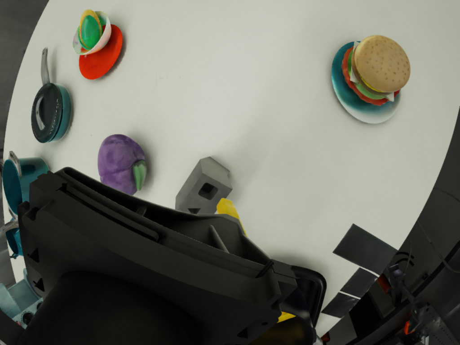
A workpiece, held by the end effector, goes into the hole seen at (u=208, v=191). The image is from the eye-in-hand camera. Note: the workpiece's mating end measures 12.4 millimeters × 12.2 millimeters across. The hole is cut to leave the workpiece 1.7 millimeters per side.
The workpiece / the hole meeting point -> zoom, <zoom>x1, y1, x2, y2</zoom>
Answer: <zoom>190, 130, 290, 230</zoom>
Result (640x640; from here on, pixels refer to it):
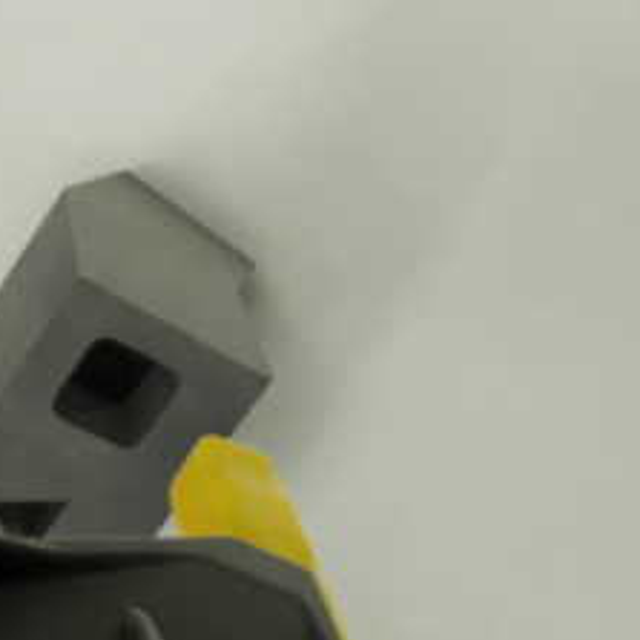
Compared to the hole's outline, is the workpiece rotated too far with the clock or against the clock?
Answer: against
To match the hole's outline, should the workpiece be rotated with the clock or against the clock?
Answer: with
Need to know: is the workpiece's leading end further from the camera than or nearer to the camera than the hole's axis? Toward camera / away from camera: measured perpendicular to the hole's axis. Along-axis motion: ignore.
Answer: further
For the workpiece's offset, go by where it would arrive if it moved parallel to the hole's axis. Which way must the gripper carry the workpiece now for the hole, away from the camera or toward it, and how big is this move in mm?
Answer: Toward the camera, 4.9 mm.
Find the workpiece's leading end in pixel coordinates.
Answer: [217, 467]
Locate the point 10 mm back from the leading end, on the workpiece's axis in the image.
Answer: [230, 507]
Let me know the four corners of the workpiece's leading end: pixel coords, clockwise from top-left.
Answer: [201, 425], [268, 451], [231, 508], [166, 483]
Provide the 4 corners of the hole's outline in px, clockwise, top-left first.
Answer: [99, 331], [187, 377], [132, 454], [44, 410]
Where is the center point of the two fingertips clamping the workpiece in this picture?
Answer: [235, 604]
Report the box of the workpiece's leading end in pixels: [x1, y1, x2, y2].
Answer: [166, 425, 268, 508]
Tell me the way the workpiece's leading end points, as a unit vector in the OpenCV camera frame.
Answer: [-0.21, -0.41, 0.89]
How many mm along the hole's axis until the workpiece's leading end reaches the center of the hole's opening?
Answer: 18.9 mm
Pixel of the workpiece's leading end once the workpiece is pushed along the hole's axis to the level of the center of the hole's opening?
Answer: [196, 402]
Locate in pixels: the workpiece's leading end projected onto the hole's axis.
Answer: [130, 460]
